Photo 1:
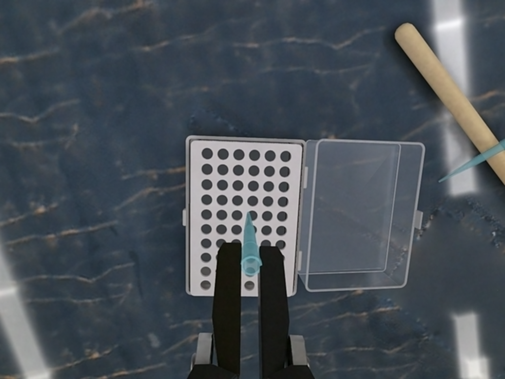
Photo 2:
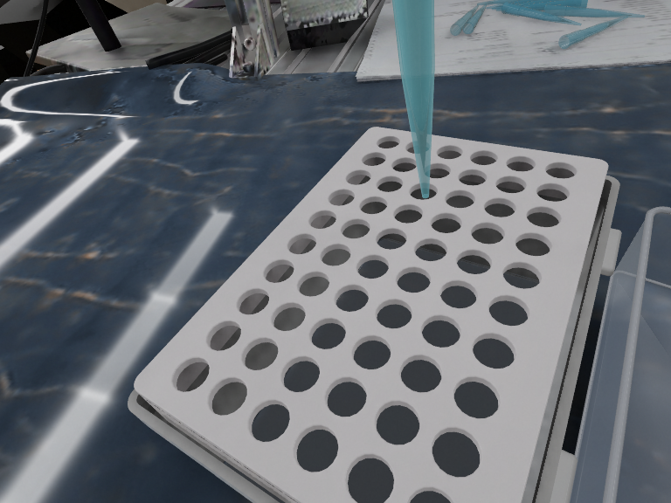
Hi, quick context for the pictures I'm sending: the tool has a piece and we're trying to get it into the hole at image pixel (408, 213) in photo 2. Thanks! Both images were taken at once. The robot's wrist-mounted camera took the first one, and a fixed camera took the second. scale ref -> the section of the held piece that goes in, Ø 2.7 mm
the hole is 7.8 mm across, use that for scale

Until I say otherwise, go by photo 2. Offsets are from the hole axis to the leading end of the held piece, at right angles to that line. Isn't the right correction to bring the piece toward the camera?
No
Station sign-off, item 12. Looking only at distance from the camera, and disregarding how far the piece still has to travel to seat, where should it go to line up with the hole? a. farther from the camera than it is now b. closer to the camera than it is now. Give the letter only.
a
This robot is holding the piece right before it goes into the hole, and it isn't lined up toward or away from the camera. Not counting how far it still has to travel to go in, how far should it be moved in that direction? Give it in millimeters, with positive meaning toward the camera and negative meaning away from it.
-7.8 mm
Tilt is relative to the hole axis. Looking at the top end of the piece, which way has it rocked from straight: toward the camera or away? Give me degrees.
Toward the camera, 4°
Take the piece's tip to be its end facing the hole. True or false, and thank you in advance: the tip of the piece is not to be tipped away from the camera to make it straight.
True
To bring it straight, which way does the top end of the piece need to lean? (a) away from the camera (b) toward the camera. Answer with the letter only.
a
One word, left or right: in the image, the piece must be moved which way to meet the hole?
left
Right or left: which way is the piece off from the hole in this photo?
It's off to the right.
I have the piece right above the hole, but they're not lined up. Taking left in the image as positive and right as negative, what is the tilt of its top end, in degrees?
3°
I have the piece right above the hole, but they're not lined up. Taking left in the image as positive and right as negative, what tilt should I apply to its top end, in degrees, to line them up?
-3°
